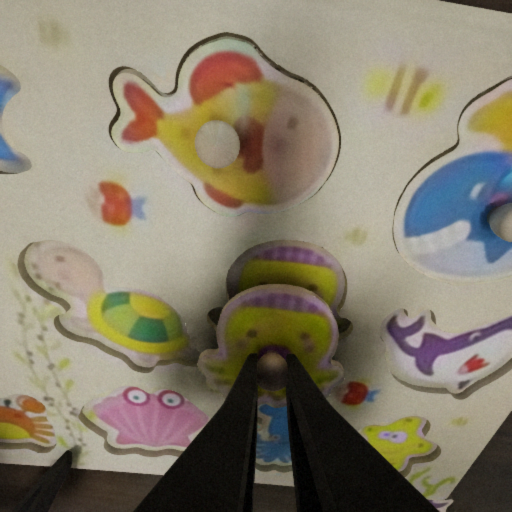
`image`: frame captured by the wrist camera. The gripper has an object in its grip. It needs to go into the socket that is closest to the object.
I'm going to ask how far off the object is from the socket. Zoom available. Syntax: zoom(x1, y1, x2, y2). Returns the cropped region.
zoom(140, 160, 430, 450)
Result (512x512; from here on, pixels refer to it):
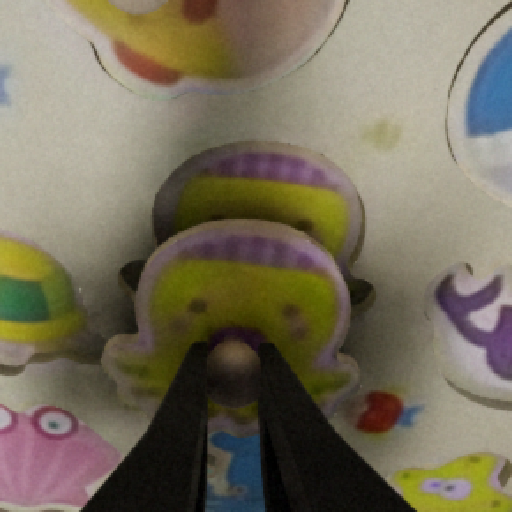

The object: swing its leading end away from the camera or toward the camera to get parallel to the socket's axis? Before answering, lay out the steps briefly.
If it were straight, the object would be seen about 43° from end-on
It's seen about 39° from end-on
Its tail end leans 43 - 39 = 4° toward the camera, so its leading end points away from the camera
Final answer: Toward

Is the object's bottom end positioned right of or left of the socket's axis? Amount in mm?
Left, 5.8 mm

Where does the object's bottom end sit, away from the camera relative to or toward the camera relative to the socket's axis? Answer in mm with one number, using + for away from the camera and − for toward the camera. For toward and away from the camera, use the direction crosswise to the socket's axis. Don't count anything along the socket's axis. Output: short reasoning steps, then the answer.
Leading end at [235, 338], socket at [251, 266]
Gap along the axis ≈ 7.9 mm
Pushed straight in, it lands at [233, 315]
Its miss has a component of 46.7 px away from the camera
Scale that way ≈ 3.41 px/mm
Offset = 46.7 / 3.41 = 13.7 mm
Final answer: 13.7
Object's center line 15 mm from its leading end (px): [238, 388]
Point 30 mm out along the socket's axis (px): [267, 366]
